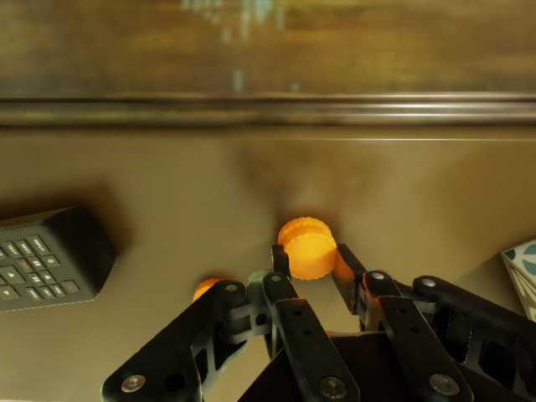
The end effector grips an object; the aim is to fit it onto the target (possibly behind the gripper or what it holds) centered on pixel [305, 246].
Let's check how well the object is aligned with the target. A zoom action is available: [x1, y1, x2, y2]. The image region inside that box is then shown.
[250, 170, 370, 290]
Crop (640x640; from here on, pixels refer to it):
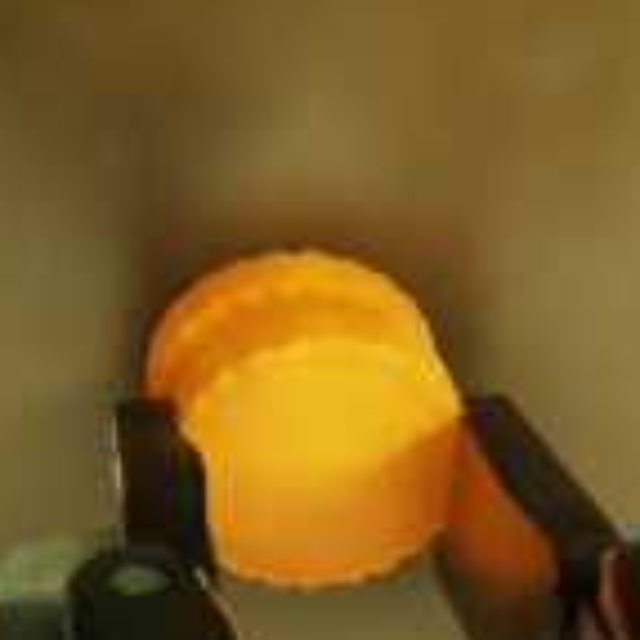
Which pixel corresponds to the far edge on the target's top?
(308, 520)
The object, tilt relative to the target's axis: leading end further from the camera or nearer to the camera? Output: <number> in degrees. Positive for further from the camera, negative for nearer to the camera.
2
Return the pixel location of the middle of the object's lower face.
(309, 431)
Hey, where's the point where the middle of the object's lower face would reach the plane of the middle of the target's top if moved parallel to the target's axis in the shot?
(308, 420)
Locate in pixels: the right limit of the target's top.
(445, 392)
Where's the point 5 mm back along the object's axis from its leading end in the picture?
(317, 460)
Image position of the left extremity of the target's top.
(147, 423)
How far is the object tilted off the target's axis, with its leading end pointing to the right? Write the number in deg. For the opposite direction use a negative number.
-4
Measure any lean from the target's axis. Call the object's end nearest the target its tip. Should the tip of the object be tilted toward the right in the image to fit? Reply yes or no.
yes
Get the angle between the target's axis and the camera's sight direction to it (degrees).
38
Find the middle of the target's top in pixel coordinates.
(294, 408)
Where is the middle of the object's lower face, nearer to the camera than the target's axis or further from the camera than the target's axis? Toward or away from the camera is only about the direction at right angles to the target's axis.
further
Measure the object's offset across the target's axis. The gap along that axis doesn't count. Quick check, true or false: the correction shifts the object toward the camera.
True
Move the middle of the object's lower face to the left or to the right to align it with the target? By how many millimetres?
1 mm left
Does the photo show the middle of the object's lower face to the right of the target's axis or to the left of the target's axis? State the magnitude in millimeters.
1 mm right
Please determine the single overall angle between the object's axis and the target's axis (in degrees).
5
